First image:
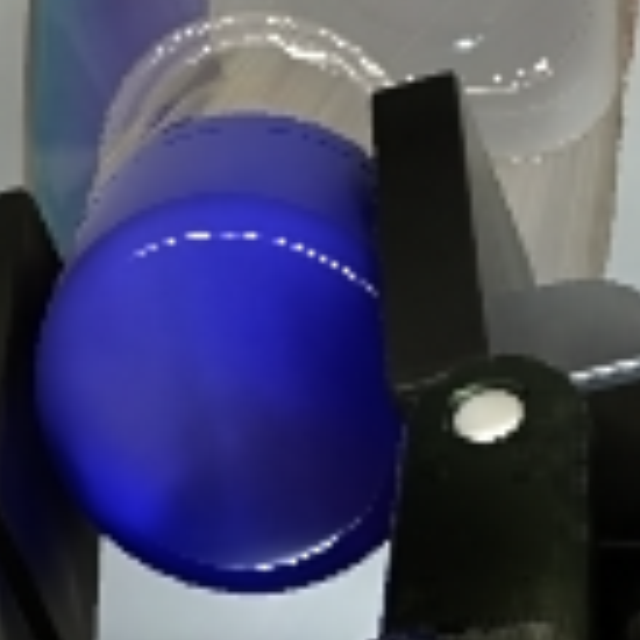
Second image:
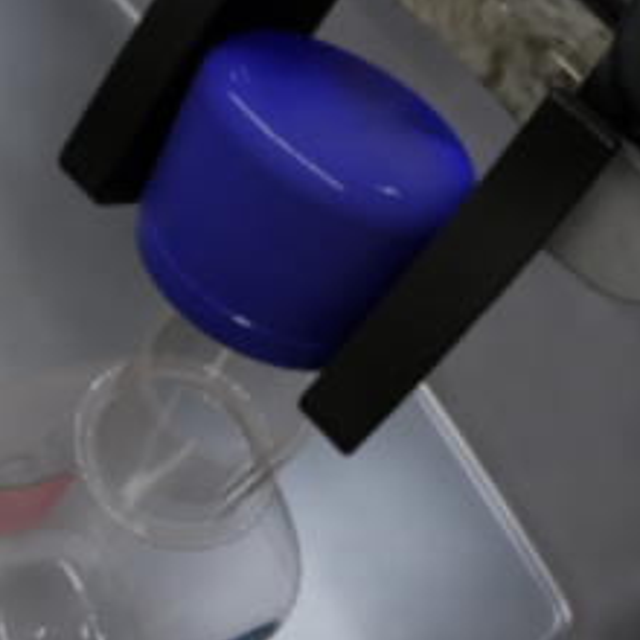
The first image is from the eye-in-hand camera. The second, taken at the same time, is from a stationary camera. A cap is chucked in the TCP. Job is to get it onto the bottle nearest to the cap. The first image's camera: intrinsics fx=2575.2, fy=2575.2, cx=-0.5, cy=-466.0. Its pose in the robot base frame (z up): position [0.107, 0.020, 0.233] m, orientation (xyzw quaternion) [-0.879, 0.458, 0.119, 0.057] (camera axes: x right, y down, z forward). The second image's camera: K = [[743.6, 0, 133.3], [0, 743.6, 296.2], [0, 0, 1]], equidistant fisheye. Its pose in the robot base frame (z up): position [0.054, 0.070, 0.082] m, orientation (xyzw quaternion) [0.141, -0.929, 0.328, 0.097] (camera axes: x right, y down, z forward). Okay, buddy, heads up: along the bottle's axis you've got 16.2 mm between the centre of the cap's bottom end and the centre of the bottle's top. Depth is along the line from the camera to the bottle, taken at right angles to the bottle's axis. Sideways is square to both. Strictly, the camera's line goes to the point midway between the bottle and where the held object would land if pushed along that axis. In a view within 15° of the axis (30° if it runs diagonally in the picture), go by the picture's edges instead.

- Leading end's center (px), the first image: (258, 298)
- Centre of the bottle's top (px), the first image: (224, 237)
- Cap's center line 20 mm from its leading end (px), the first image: (235, 398)
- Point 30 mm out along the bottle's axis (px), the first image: (155, 343)
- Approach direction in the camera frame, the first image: [0.26, -0.01, 0.97]
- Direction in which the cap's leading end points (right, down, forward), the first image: [0.18, -0.08, 0.98]
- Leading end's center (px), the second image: (265, 260)
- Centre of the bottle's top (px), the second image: (232, 375)
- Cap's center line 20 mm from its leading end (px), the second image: (348, 120)
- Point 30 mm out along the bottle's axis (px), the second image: (347, 218)
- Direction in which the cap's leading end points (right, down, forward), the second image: [-0.30, 0.65, 0.69]
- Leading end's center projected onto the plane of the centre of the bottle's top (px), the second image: (214, 338)
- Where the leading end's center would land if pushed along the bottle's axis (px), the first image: (288, 243)
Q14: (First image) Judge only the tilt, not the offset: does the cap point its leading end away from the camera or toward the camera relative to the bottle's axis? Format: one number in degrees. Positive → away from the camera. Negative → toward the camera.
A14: -1
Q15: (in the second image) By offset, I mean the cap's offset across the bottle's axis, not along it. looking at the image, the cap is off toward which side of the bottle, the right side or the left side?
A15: the left side
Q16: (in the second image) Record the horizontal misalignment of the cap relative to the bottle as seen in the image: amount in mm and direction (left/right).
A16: 4.6 mm left
